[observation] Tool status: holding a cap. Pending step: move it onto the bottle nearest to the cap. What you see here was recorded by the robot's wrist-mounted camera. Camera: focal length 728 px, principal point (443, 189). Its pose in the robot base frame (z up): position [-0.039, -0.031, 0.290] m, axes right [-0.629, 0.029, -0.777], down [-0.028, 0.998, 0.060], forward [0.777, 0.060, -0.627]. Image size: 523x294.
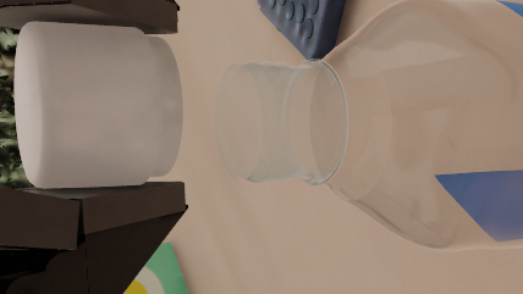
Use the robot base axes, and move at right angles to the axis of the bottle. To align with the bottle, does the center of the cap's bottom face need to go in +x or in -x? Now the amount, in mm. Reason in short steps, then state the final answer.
Move down in the image ≈ 3.2 mm, along [0.05, 1.00, 0.00]
Move away from the camera ≈ -6.7 mm, along [1.00, -0.05, 0.00]
x: 3.2 × 0.05 + -6.7 × 1.0 = -6.5 mm
Answer: -x, 6.5 mm
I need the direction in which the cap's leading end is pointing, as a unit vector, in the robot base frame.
[-0.01, 0.00, -1.00]
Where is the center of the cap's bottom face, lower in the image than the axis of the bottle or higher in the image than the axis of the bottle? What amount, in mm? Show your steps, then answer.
Leading end at (159, 107), bottle at (246, 122)
Gap along the axis ≈ 16.2 mm
Pushed straight on, it lands at (233, 108)
Its miss has a component of 14.7 px up in the image
Scale that way ≈ 4.56 px/mm
Offset = 14.7 / 4.56 = 3.2 mm
Answer: higher, 3.2 mm
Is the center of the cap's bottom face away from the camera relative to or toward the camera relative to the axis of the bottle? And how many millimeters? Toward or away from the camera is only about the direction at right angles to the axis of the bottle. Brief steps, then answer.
Leading end at (159, 107), bottle at (246, 122)
Gap along the axis ≈ 16.2 mm
Pushed straight on, it lands at (233, 108)
Its miss has a component of 12.6 px away from the camera
Scale that way ≈ 1.88 px/mm
Offset = 12.6 / 1.88 = 6.7 mm
Answer: away, 6.7 mm
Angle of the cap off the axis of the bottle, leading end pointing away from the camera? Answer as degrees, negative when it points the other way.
-1
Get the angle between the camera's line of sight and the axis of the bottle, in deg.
66°
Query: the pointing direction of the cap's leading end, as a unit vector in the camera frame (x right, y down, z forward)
[0.78, -0.06, 0.62]
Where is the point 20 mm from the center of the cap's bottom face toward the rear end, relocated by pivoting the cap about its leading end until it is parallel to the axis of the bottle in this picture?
(53, 106)
